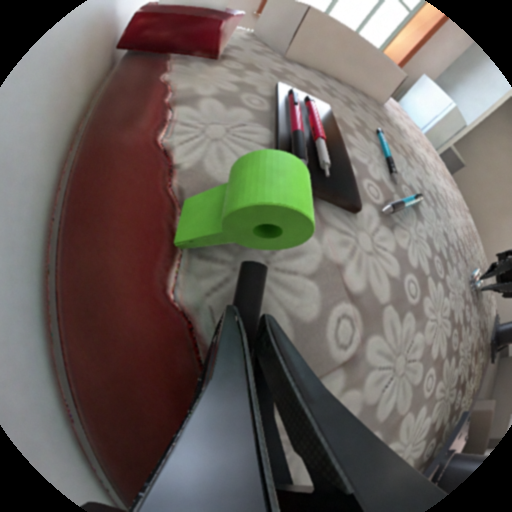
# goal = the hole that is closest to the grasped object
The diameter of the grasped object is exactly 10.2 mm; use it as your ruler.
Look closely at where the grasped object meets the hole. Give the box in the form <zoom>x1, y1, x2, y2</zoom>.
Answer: <zoom>170, 190, 320, 340</zoom>
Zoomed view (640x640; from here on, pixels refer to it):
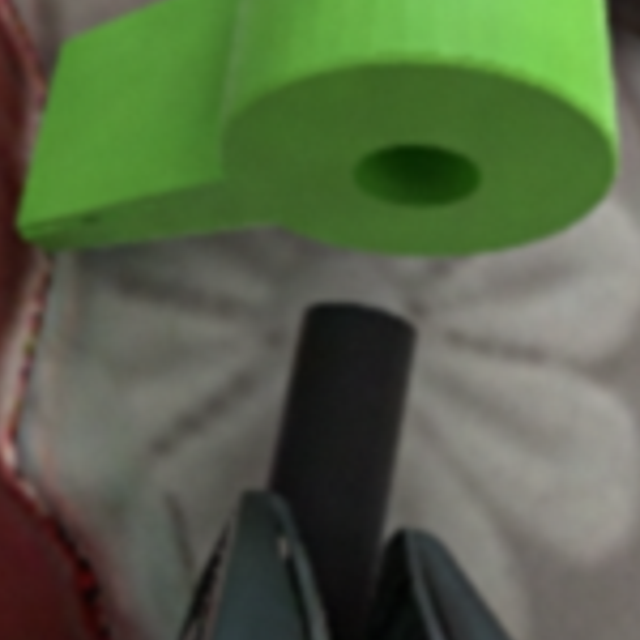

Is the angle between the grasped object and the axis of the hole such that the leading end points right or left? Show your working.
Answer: Leading end at [359, 325]
20 mm back along its center line: [316, 555]
If it were straight, that would be at [344, 559]
The difference has a component of 28.3 px left
At about 12.46 px/mm, that's 28.3 / 12.46 = 2.3 mm
Its back end leans asin(2.3 / 20) = 7° that way, so its leading end points right
Final answer: right

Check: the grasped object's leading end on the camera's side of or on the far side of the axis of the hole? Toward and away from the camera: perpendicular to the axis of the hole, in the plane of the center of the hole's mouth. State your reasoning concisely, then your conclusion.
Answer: Leading end at [359, 325], hole at [417, 177]
Gap along the axis ≈ 11.8 mm
Pushed straight in, it lands at [367, 202]
Its miss has a component of 27.3 px away from the camera
Scale that way ≈ 5.25 px/mm
Offset = 27.3 / 5.25 = 5.2 mm
Final answer: far side

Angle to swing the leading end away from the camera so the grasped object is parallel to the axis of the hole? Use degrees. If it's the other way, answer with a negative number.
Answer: -1

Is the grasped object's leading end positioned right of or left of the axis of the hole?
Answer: left

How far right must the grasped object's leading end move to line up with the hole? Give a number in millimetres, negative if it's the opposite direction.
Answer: 4.3

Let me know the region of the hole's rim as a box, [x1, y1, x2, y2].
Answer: [352, 144, 482, 207]

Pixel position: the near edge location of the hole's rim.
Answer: [420, 144]

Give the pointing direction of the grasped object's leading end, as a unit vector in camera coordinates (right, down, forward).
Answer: [0.17, -0.91, 0.38]

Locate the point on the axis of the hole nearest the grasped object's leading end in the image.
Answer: [411, 306]
